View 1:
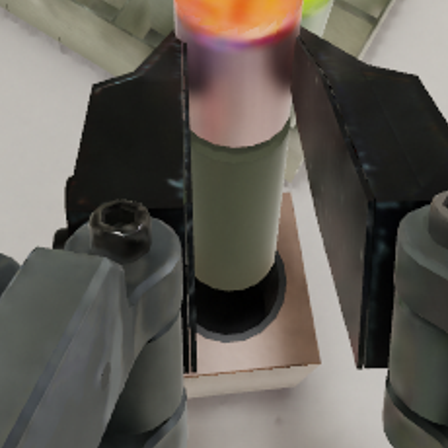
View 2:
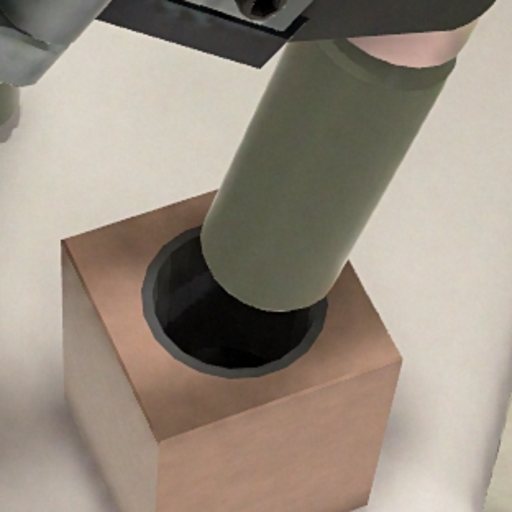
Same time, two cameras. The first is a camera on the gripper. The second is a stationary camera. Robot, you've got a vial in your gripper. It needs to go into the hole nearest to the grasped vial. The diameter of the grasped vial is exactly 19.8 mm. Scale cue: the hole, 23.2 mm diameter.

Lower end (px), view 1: (228, 251)
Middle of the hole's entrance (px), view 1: (226, 278)
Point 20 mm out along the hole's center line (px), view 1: (231, 256)
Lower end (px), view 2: (264, 260)
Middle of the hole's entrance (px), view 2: (234, 298)
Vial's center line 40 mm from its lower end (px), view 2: (363, 67)
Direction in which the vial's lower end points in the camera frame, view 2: [-0.33, 0.55, 0.77]
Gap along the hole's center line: 8.3 mm
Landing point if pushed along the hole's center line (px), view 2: (260, 292)
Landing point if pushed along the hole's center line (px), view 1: (226, 260)
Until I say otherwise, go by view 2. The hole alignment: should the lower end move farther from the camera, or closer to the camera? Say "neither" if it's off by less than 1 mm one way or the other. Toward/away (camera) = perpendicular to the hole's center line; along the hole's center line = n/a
Closer
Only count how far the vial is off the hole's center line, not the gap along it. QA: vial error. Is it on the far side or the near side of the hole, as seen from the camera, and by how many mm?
Far side, 1.4 mm
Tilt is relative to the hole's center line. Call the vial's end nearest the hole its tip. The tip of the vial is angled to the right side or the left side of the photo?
It is angled to the left side.
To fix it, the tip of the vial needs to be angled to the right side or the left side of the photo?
It needs to be angled to the right side.
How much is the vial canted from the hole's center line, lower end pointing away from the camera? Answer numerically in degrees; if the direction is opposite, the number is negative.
-7.6
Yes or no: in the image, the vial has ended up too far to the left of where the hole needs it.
No
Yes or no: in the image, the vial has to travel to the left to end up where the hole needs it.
Yes
